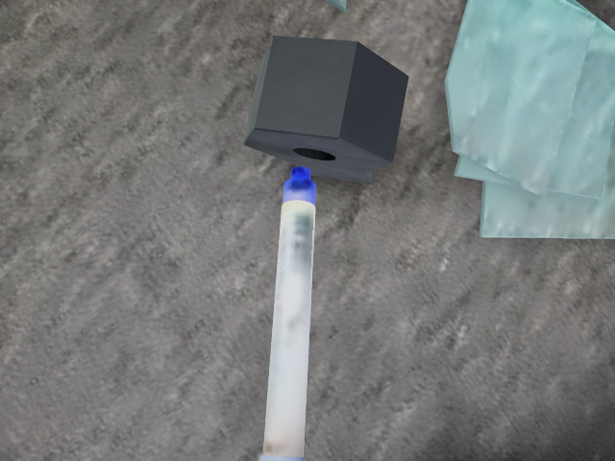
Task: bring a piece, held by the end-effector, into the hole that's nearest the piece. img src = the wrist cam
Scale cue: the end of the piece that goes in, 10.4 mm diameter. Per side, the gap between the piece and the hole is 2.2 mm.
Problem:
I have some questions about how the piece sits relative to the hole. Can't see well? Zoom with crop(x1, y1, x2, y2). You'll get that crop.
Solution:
crop(210, 100, 380, 270)
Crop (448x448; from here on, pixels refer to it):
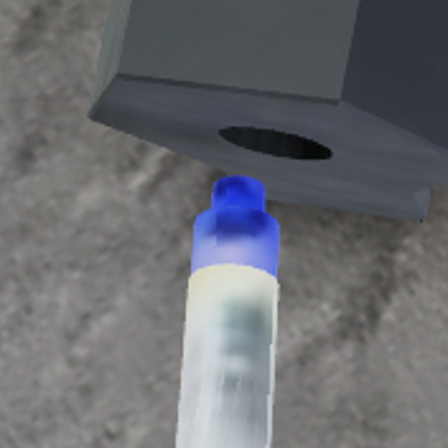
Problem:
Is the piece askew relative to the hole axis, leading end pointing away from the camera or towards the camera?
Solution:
Away
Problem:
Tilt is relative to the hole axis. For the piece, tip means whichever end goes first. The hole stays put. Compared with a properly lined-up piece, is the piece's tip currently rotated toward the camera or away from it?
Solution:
The tip is rotated 18.6° away from the camera.
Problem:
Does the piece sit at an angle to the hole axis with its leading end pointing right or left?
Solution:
Left
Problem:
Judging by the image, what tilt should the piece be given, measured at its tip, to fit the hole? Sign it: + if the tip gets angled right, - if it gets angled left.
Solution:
7.0°
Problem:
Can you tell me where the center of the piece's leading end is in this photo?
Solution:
(239, 188)
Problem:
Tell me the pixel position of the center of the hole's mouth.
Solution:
(275, 143)
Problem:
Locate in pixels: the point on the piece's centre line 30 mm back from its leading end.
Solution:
(225, 412)
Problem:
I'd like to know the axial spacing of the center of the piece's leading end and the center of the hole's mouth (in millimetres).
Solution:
6.9 mm
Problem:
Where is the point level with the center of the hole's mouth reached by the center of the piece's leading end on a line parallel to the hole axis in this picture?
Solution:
(249, 135)
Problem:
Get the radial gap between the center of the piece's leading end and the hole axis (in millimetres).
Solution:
3.8 mm
